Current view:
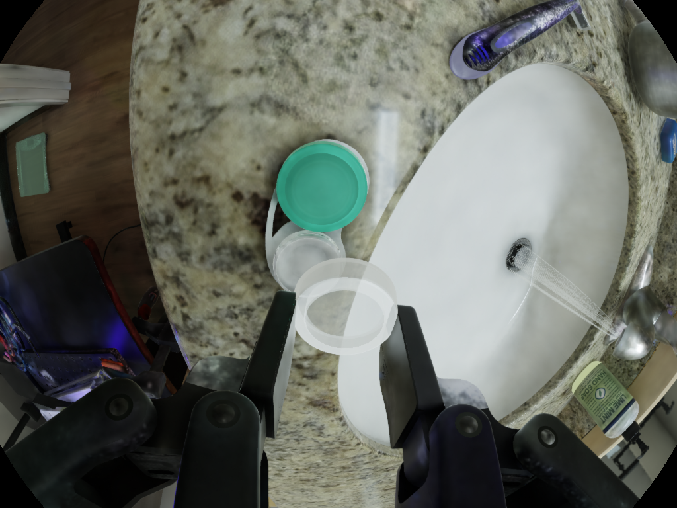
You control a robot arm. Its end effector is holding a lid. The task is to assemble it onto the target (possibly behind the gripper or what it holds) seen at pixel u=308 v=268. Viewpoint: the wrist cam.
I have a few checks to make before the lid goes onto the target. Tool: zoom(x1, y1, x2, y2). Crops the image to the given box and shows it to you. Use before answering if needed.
zoom(220, 190, 420, 390)
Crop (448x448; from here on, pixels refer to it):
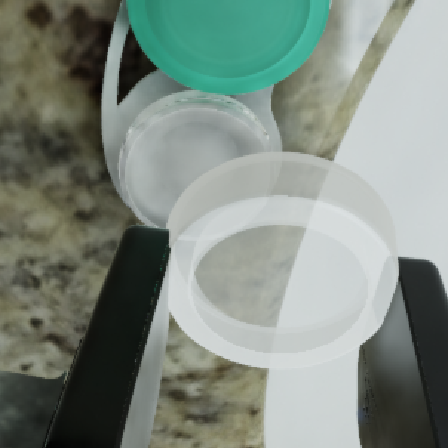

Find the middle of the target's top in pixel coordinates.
(197, 176)

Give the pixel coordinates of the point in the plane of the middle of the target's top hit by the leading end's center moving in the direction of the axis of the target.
(256, 170)

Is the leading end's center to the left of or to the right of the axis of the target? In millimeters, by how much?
Right, 10.1 mm

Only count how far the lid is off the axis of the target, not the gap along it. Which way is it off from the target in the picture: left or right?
Right

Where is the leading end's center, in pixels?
(280, 251)

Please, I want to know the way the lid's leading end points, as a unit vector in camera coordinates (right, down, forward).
[0.03, -0.47, 0.88]

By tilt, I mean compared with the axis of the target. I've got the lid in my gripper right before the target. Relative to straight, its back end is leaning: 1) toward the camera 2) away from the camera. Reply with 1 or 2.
2

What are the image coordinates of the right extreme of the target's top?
(275, 161)

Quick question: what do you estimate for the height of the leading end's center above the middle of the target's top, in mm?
24.5 mm

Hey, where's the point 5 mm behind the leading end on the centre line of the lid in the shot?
(279, 275)

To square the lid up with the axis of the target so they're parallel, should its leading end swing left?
Yes

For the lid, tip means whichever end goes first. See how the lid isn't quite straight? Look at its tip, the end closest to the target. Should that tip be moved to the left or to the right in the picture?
Left

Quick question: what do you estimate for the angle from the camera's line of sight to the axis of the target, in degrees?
28°
